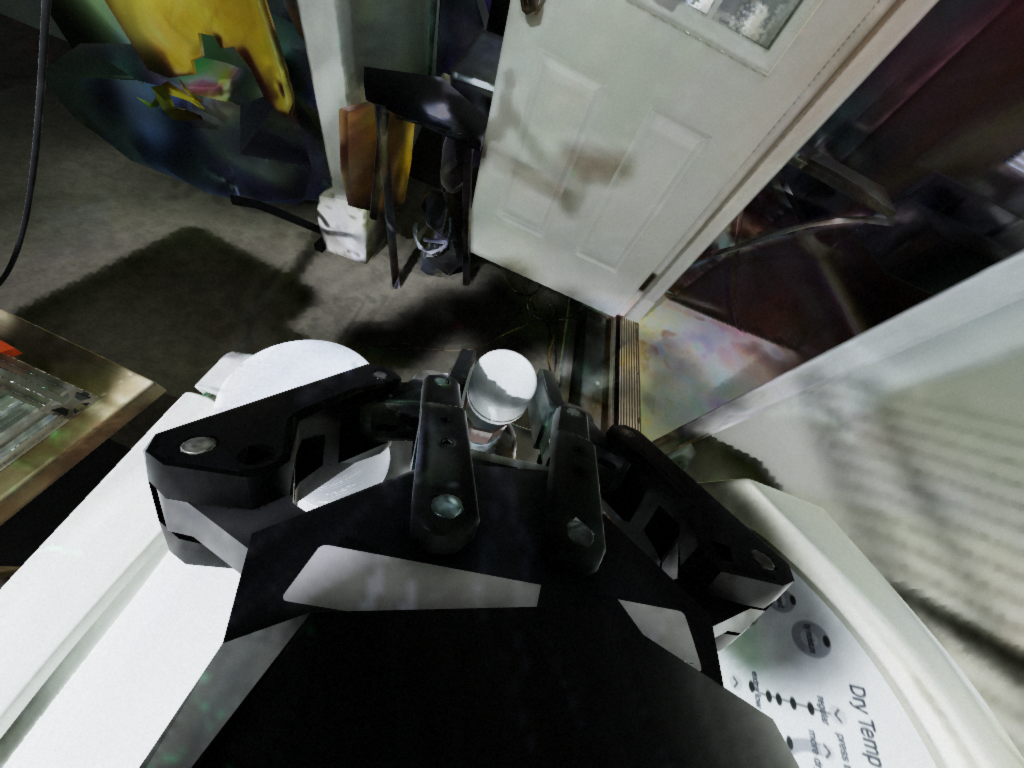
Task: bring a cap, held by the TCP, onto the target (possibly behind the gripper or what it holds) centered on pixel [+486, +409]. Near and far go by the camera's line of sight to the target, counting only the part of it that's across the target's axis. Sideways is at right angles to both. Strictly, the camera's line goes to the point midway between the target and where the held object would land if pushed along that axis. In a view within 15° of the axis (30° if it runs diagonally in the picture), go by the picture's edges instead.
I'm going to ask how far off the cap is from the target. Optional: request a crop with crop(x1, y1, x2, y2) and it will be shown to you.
crop(450, 350, 570, 470)
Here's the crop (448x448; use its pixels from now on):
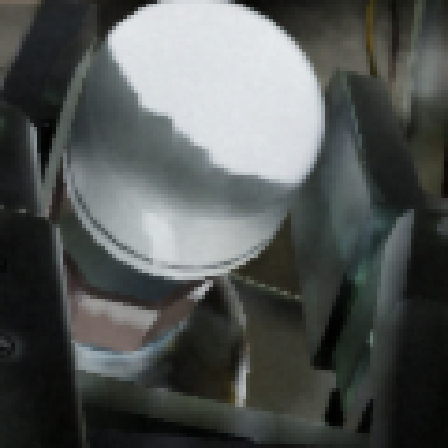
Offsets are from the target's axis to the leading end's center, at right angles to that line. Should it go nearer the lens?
Yes
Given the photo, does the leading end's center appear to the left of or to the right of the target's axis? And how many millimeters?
1.7 mm right
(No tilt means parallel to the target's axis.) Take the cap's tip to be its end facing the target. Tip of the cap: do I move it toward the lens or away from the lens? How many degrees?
Toward the lens, 5°
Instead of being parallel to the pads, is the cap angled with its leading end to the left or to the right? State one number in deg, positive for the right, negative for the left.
-1
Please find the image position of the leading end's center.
[179, 168]
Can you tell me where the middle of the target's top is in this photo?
[137, 221]
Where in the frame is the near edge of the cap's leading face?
[129, 266]
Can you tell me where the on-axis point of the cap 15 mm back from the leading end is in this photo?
[203, 120]
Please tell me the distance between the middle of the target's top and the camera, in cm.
16.4 cm
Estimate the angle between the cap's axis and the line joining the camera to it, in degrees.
26
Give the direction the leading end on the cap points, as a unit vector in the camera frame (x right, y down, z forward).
[-0.23, 0.42, 0.88]
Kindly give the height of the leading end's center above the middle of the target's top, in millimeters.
6.5
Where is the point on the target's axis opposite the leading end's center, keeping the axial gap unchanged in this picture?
[147, 201]
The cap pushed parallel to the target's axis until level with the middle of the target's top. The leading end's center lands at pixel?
[168, 189]
